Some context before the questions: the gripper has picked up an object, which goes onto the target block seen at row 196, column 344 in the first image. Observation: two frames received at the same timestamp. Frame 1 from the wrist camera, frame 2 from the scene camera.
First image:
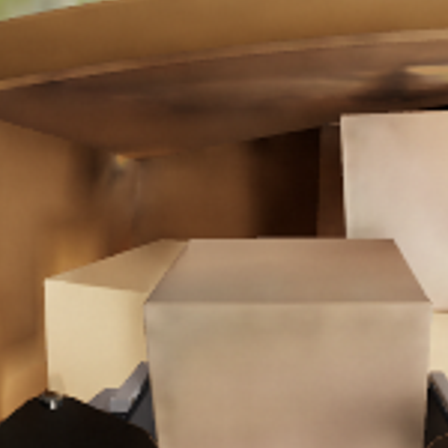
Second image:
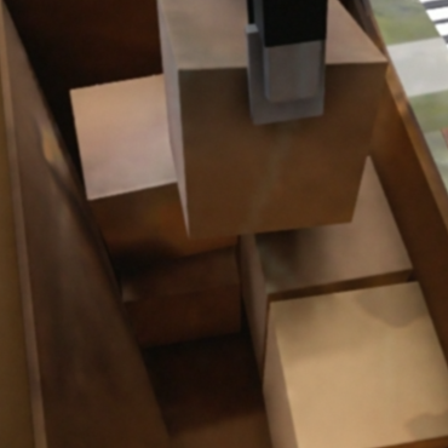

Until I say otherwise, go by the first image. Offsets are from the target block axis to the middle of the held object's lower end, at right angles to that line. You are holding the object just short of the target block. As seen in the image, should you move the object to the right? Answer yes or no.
Yes

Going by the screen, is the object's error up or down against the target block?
The error is down on the screen.

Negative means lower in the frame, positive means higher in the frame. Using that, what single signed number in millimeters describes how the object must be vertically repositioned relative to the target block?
+34.1 mm

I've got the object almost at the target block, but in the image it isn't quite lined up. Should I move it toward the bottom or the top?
top

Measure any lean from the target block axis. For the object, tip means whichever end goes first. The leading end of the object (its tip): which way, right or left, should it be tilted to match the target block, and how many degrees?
Right, 14°

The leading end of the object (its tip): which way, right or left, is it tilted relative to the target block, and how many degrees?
Left, 14°

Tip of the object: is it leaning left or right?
Left.

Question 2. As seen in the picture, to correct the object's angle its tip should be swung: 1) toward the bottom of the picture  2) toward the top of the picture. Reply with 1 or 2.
1
